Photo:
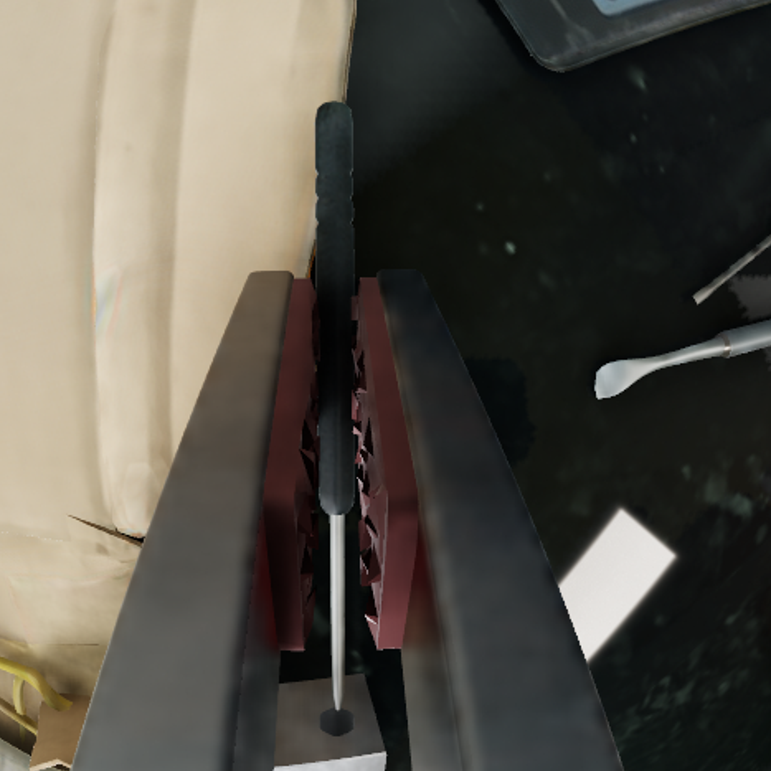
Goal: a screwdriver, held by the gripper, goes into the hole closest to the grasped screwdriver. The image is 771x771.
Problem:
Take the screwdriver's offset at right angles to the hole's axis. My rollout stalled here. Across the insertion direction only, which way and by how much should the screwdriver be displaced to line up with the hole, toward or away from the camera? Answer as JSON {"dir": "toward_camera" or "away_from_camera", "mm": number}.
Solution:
{"dir": "toward_camera", "mm": 1.7}
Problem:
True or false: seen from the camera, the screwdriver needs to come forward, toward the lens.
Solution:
True
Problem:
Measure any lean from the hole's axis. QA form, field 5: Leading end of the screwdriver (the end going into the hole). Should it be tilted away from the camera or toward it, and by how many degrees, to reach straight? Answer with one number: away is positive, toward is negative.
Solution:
17°
